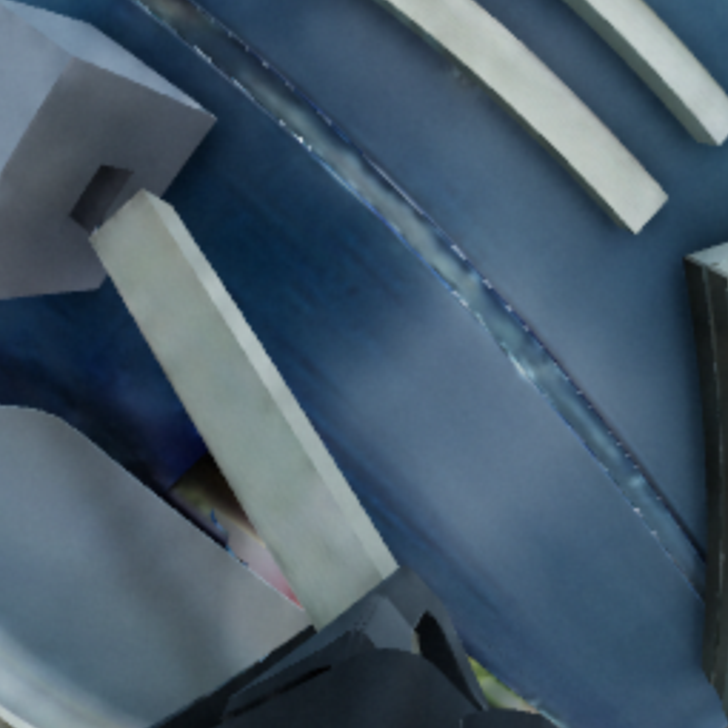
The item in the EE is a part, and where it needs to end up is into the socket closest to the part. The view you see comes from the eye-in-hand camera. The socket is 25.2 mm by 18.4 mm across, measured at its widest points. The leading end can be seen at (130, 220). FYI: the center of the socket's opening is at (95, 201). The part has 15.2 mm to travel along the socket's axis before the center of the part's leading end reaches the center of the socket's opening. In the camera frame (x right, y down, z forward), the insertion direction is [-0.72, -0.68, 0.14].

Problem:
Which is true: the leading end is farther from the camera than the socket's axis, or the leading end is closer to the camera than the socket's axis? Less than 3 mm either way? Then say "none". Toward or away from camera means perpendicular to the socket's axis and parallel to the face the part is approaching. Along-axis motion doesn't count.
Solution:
Closer

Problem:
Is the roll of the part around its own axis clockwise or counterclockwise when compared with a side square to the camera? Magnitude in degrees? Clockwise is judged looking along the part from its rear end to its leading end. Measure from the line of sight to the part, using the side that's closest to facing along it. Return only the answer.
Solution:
Counterclockwise, 20.6°

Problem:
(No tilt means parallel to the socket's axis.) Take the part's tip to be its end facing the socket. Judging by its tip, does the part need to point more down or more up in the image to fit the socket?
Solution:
down

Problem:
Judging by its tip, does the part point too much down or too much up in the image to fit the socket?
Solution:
up

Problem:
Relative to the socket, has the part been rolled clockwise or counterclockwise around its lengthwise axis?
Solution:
Clockwise

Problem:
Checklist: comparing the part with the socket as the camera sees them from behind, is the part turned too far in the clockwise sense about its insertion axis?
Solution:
Yes

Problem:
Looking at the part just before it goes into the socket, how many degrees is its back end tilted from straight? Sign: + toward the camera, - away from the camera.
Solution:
+14.1°

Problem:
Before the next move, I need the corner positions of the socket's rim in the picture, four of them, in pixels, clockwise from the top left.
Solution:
(101, 164), (134, 171), (91, 235), (56, 234)

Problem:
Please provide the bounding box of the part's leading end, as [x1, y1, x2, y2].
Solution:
[88, 186, 170, 252]

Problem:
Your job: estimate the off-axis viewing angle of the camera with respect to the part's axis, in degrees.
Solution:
51.3°

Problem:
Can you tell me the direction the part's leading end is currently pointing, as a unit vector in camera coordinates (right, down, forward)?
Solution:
[-0.49, -0.80, 0.35]

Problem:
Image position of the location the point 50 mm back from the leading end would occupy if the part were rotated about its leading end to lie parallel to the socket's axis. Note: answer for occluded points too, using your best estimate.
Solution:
(256, 336)

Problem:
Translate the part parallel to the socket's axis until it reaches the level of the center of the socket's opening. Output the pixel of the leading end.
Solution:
(96, 190)

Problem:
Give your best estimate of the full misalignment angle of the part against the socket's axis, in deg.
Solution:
19.2°

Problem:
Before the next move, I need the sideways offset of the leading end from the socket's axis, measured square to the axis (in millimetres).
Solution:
5.3 mm
